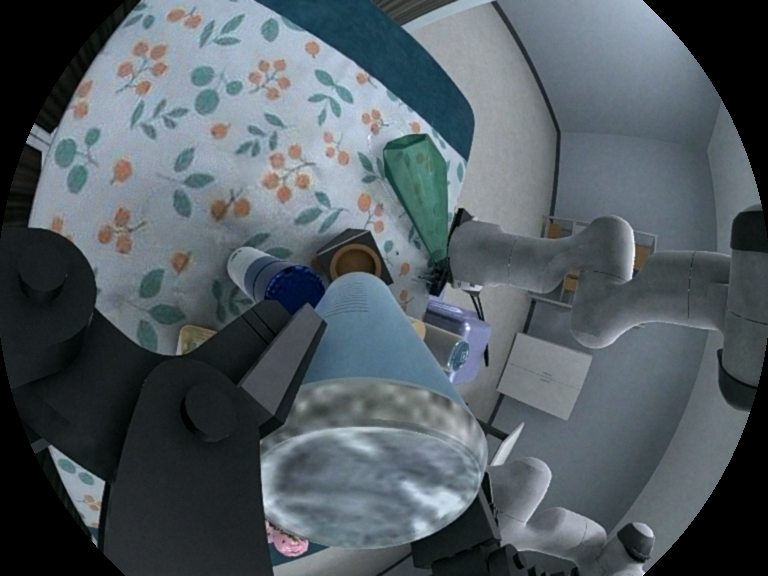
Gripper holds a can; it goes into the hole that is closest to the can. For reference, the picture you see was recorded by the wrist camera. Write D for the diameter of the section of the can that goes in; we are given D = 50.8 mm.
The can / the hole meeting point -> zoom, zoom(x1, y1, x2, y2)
zoom(190, 170, 580, 560)
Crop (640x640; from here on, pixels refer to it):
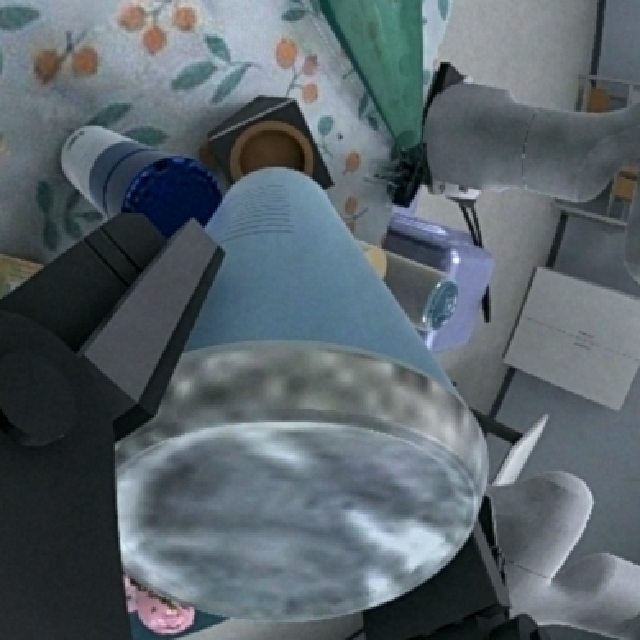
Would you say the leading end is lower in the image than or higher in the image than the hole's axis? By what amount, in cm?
0.06 cm lower
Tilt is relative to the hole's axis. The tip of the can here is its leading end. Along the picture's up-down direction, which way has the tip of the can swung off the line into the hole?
Downward
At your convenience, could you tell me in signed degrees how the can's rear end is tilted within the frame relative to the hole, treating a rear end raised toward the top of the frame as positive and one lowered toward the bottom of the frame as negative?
+3°
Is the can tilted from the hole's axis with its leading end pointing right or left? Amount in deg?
1 degree right
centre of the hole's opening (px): x=271, y=163
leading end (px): x=276, y=226
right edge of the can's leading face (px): x=335, y=224
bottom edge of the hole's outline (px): x=272, y=196
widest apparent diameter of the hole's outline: 69 px
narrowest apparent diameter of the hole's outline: 67 px
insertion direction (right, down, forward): [-0.11, -0.24, 0.96]
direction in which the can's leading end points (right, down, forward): [-0.10, -0.19, 0.98]
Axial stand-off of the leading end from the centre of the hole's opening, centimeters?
Hard to tell from nearly end-on: about 13.30 to 16.80 cm. A side view would help.
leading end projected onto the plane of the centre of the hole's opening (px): x=272, y=163
